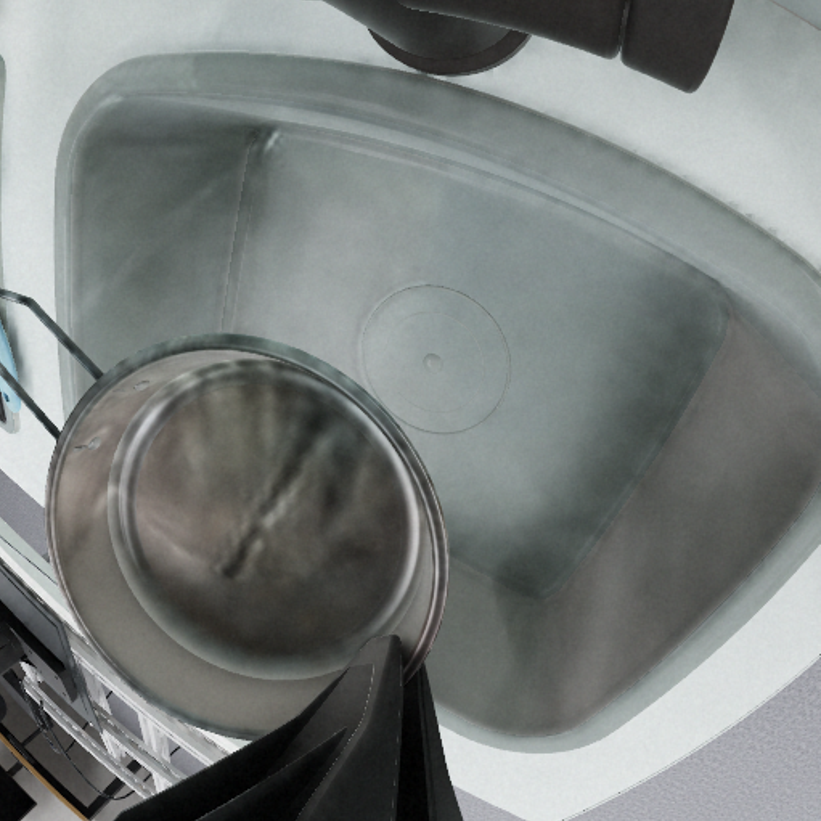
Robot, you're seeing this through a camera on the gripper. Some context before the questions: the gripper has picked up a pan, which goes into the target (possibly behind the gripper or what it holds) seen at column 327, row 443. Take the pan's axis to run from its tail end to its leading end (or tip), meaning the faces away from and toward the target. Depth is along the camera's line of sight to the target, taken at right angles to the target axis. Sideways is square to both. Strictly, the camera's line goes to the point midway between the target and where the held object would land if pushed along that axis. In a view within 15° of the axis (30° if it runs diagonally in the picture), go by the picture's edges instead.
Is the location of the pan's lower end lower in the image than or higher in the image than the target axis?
Lower
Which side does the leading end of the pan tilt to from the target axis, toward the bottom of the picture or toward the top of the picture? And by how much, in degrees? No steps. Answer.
0°
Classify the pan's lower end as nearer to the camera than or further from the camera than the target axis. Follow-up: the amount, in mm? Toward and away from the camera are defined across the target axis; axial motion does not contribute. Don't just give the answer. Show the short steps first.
Leading end at (258, 527), target at (327, 443)
Gap along the axis ≈ 18.6 mm
Pushed straight in, it lands at (294, 492)
Its miss has a component of 57.3 px further from the camera
Scale that way ≈ 2.64 px/mm
Offset = 57.3 / 2.64 = 21.7 mm
Final answer: Further, 21.7 mm
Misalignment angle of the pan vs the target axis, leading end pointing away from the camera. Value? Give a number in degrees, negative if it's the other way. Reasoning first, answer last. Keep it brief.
If it were straight, the pan would be seen about 52° from end-on
It's seen about 27° from end-on
Its tail end leans 52 - 27 = 25° nearer to the camera, so its leading end points further from the camera
Final answer: +25
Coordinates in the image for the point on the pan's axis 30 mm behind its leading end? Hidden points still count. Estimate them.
(212, 569)
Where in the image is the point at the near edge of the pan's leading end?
(377, 420)
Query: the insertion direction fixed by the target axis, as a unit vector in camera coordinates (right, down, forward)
[0.51, -0.48, 0.72]
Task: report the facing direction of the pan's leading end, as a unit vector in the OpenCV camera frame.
[0.24, -0.22, 0.95]
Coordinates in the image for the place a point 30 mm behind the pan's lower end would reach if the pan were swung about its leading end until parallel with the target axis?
(184, 596)
